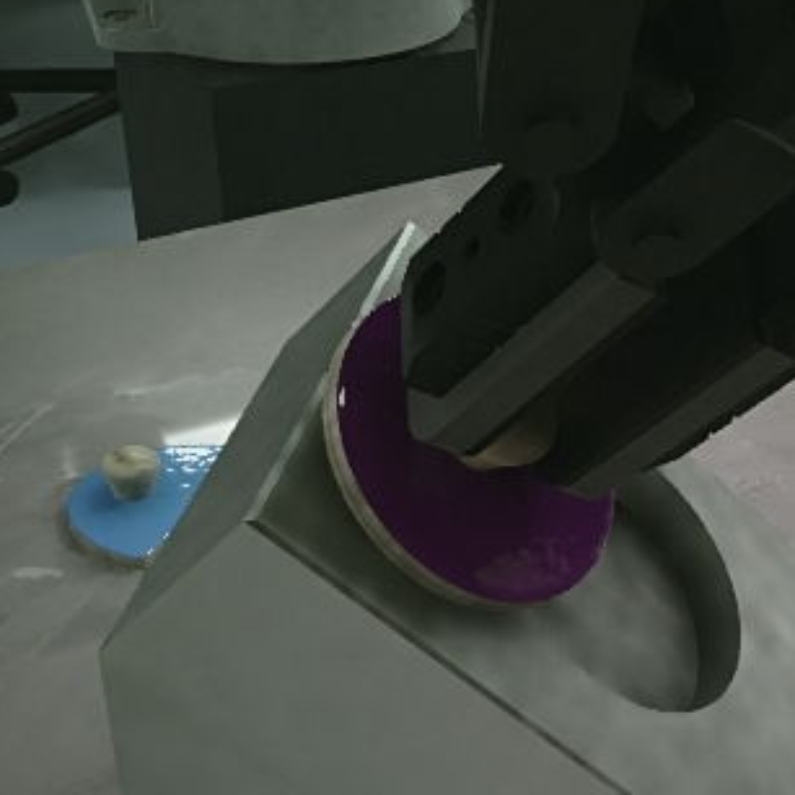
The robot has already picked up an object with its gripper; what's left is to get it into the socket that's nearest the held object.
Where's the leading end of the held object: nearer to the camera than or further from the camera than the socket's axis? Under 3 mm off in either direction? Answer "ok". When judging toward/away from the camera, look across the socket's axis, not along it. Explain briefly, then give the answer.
Leading end at (468,450), socket at (626,563)
Gap along the axis ≈ 3.7 mm
Pushed straight in, it lands at (450,465)
Its miss has a component of 79.1 px nearer to the camera
Scale that way ≈ 4.65 px/mm
Offset = 79.1 / 4.65 = 17.0 mm
Answer: nearer
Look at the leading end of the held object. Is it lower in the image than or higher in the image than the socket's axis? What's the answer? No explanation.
higher
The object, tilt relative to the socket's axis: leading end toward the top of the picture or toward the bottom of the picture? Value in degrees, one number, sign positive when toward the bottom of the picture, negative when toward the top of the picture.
-5
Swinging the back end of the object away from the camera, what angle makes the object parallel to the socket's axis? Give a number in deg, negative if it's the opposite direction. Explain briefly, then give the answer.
If it were straight, the object would be seen about 53° from end-on
It's seen about 45° from end-on
Its back end leans 53 - 45 = 8° nearer to the camera, so its leading end points further from the camera
Answer: +8
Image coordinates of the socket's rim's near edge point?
(549,634)
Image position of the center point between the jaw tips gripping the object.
(530,377)
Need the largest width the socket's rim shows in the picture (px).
324
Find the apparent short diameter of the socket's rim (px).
189
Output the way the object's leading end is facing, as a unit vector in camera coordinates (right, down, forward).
[-0.68, 0.43, 0.59]
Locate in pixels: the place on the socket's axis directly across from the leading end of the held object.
(644,550)
